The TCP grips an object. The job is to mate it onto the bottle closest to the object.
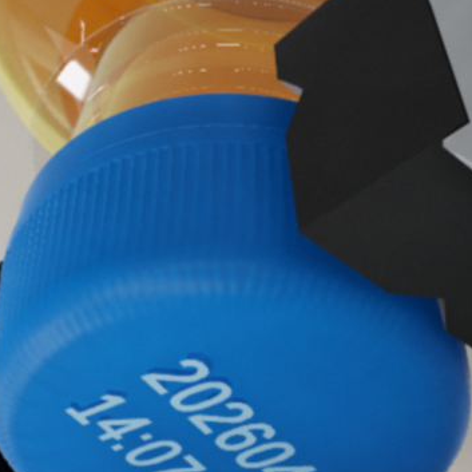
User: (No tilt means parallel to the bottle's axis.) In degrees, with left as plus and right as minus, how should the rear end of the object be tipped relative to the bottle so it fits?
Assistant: +6°
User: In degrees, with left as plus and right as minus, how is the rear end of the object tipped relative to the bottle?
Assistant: -6°
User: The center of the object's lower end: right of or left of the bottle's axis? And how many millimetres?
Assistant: left, 0.3 mm
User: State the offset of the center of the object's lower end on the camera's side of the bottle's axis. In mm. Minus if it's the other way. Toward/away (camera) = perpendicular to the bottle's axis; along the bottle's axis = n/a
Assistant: 0.3
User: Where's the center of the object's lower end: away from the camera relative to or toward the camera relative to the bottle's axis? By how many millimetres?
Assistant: toward, 0.3 mm
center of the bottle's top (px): (234, 214)
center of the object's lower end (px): (223, 255)
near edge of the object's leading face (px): (248, 89)
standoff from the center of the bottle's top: 4.4 mm
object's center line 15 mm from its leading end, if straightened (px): (193, 449)
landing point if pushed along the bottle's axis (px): (230, 211)
